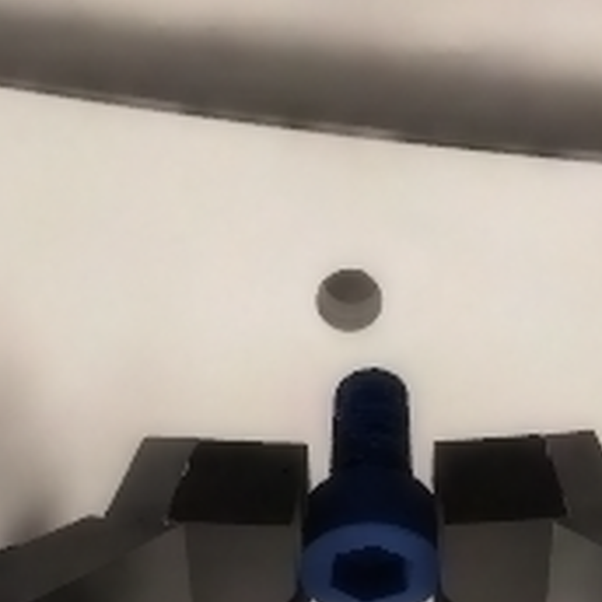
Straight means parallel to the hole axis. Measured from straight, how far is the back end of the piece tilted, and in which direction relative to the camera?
13°, away from the camera
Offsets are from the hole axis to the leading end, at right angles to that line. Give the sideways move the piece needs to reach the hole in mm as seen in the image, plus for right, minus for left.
-3 mm
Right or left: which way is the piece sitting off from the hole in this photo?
right
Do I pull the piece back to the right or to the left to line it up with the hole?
left
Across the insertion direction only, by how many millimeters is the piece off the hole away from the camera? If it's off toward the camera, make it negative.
+3 mm
